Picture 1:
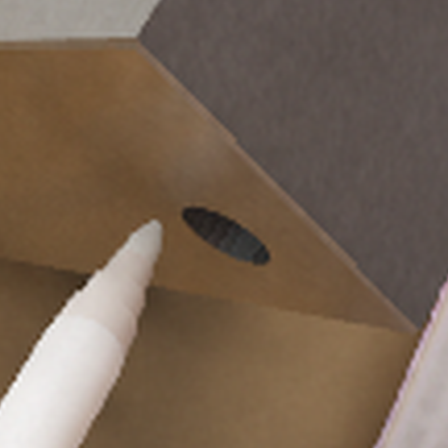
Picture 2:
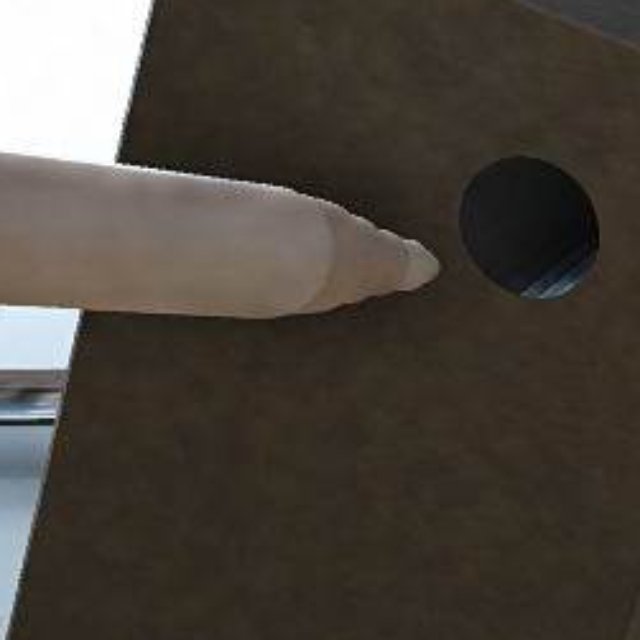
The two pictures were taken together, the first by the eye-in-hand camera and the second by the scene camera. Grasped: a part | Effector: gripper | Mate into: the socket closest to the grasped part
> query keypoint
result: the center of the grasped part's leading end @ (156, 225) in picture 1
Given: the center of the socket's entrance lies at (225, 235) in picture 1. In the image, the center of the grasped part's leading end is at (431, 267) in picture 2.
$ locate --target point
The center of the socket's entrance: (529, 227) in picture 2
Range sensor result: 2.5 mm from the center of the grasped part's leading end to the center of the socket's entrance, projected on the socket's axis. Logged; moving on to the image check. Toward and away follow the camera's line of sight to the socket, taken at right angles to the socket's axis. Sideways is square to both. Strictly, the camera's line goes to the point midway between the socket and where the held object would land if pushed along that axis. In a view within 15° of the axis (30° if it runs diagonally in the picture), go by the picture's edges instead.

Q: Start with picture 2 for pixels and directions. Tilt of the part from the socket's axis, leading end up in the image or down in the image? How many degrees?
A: down, 21°

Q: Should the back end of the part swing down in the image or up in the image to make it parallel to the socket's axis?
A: down
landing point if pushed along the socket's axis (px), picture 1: (169, 204)
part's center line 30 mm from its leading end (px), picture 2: (136, 239)

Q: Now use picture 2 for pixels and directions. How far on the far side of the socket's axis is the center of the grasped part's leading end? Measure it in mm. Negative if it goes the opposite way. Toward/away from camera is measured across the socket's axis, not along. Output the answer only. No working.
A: 6.3

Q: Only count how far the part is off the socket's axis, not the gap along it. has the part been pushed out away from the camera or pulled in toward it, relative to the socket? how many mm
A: pushed out away from the camera, 6.3 mm
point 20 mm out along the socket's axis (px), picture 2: (388, 331)
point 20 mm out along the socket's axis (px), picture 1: (127, 403)
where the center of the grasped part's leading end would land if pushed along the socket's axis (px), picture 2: (448, 255)
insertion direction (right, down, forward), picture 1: [0.51, -0.84, 0.20]
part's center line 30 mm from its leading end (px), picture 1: (27, 446)

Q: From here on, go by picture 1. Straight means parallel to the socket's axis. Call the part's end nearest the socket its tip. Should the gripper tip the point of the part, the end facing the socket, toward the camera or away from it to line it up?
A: Toward the camera

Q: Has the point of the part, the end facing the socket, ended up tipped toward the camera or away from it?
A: Away from it
